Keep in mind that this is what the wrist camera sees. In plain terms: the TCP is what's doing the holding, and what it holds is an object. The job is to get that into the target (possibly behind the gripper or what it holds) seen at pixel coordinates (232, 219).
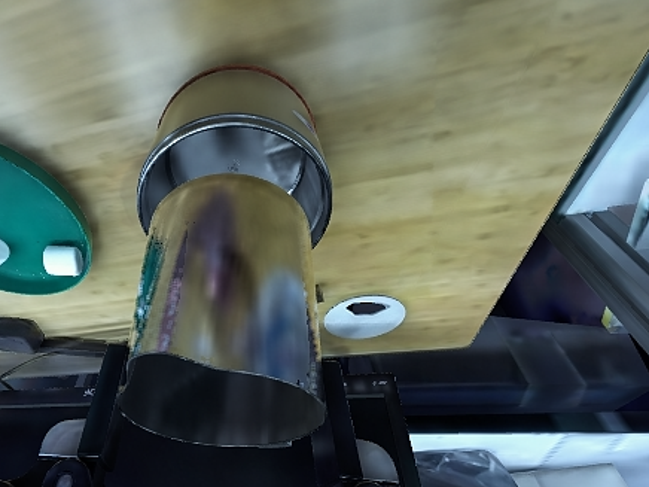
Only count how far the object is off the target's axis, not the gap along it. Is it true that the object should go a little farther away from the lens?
Yes
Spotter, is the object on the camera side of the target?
Yes
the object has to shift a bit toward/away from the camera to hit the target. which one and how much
away, 11 mm
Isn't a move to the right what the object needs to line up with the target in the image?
Yes
